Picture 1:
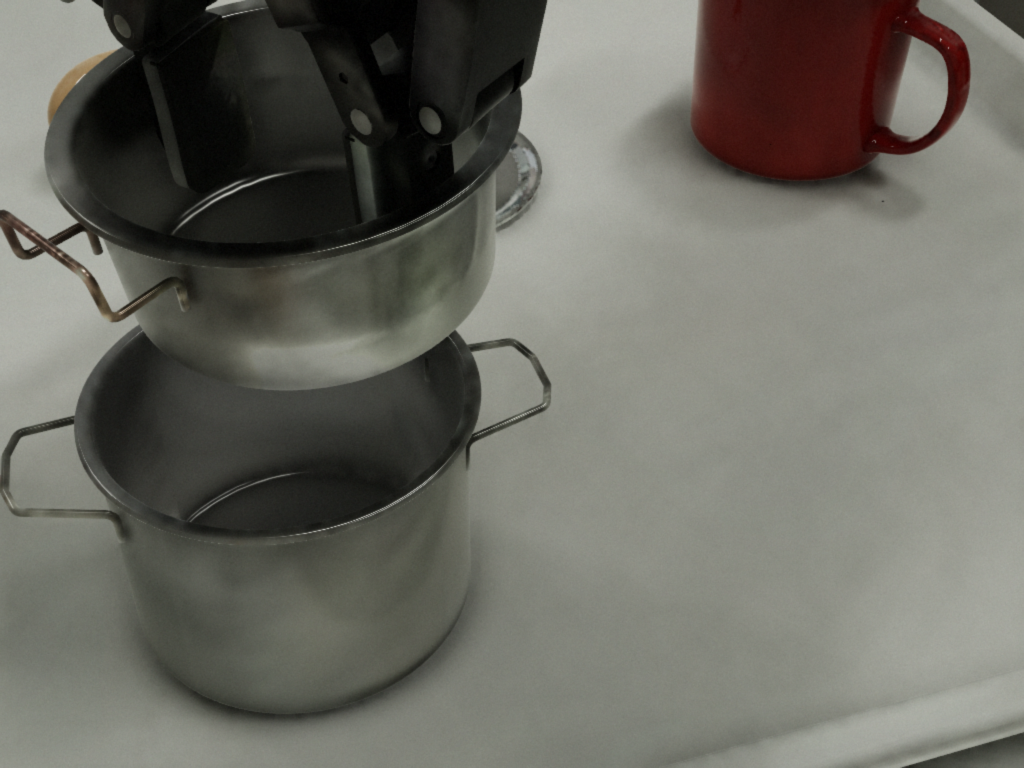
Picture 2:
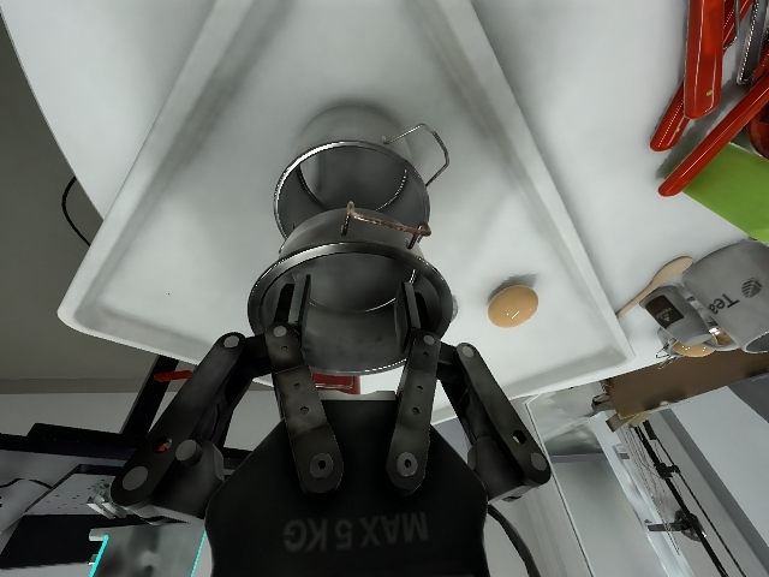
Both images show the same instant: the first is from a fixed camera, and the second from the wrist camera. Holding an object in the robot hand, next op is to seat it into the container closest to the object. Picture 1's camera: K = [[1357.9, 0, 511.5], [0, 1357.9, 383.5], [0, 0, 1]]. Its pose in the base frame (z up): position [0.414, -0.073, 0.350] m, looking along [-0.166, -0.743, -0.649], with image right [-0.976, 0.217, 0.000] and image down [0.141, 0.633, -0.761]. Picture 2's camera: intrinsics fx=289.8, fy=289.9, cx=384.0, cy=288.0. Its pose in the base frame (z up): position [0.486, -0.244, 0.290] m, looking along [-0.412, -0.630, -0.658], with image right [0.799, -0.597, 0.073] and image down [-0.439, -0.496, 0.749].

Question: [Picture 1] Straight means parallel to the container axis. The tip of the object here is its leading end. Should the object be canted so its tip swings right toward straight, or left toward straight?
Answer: Left

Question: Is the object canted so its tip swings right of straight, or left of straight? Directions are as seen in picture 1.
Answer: Right

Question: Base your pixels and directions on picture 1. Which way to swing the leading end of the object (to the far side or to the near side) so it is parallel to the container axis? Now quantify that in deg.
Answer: 4° to the near side

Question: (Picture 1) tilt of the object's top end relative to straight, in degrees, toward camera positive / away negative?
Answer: +4°

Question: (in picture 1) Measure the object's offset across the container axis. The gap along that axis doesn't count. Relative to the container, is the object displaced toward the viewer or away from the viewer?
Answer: Away from the viewer

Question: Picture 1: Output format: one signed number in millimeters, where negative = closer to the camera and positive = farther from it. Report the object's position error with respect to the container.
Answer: 13.6

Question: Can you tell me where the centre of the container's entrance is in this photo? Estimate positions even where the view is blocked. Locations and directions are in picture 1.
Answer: (280, 392)

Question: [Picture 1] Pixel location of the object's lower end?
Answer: (315, 271)

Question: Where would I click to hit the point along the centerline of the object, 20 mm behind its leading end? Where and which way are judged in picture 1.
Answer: (302, 203)

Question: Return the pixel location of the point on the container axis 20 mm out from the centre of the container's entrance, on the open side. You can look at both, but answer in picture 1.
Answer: (270, 326)

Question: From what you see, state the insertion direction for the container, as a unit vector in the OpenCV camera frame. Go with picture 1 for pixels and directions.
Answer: [0.00, 0.76, 0.65]

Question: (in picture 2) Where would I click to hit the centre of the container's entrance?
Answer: (354, 220)

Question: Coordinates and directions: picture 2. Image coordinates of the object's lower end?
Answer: (353, 268)

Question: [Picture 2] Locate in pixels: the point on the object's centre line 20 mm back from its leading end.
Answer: (353, 290)

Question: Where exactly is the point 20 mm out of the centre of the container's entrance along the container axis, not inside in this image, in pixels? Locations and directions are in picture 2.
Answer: (354, 240)

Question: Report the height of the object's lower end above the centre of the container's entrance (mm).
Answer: 24.4

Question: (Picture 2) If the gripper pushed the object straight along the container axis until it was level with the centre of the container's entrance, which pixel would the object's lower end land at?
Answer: (353, 243)

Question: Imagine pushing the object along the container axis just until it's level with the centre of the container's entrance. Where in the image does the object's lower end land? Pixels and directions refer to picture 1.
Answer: (325, 351)
